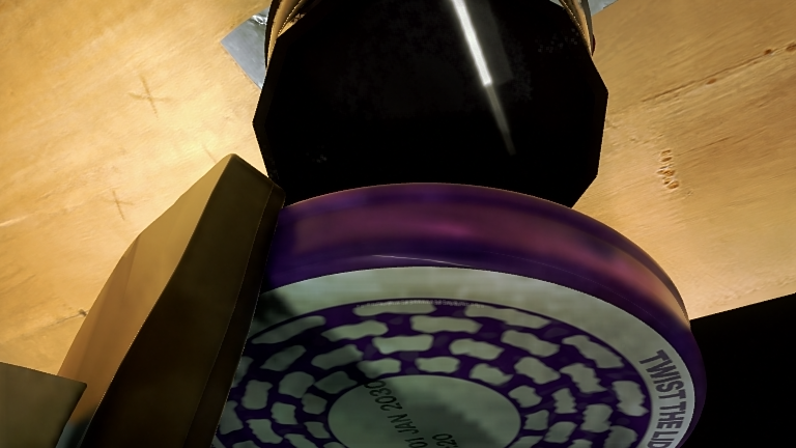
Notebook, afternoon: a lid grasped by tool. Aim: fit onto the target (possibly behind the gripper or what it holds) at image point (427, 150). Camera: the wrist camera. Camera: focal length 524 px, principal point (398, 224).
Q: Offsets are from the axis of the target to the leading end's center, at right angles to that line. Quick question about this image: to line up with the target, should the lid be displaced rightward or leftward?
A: It should be displaced rightward.

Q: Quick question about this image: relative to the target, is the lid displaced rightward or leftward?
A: It's displaced leftward.

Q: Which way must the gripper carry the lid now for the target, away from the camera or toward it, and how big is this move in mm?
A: Toward the camera, 14.3 mm.

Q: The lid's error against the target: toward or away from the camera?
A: Away

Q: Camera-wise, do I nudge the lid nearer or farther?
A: nearer

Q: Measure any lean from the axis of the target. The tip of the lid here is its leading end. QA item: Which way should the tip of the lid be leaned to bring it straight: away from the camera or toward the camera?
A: The tip should be leaned 6° away from the camera.

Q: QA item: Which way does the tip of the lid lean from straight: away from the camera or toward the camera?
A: The tip leans 6° toward the camera.

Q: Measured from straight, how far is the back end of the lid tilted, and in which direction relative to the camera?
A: 6°, away from the camera
